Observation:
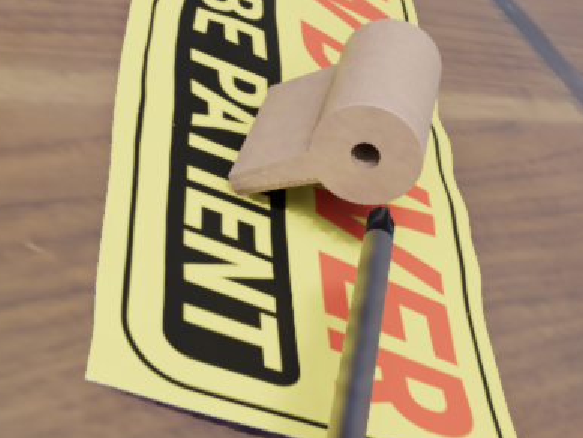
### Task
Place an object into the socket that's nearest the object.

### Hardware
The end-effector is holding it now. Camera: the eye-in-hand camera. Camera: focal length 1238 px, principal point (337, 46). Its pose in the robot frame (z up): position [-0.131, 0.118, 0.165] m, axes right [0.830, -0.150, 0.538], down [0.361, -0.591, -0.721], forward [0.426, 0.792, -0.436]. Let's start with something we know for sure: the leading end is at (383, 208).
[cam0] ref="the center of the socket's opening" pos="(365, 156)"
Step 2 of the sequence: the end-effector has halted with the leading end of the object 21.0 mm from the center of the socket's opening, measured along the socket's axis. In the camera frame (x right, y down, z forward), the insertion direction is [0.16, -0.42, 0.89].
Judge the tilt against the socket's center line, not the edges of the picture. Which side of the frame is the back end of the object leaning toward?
Right
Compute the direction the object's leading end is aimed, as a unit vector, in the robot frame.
[0.36, 0.93, -0.08]
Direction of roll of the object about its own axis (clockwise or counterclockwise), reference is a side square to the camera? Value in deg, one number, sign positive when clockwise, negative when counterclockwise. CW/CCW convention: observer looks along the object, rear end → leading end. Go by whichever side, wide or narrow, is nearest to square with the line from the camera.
-26
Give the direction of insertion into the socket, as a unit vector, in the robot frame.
[0.36, 0.93, 0.00]
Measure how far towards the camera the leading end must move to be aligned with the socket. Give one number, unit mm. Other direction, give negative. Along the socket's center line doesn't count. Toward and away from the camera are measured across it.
-2
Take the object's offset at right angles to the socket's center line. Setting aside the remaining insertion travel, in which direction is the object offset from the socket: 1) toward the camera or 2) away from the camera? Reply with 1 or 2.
1
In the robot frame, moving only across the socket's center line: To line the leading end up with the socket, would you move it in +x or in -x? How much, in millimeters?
-x, 5 mm
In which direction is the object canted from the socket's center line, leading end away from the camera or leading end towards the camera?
away
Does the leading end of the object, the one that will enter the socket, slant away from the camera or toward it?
away
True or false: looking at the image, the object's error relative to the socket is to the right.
True
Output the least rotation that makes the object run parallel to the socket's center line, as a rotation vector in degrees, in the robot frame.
[4, -2, 0]
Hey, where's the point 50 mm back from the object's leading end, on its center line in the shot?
(359, 350)
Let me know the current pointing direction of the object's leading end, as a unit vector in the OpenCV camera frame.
[0.12, -0.36, 0.93]
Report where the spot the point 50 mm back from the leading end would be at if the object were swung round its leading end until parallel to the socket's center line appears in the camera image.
(346, 365)
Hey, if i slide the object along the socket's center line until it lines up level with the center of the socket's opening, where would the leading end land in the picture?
(395, 157)
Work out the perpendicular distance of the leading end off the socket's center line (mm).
7 mm
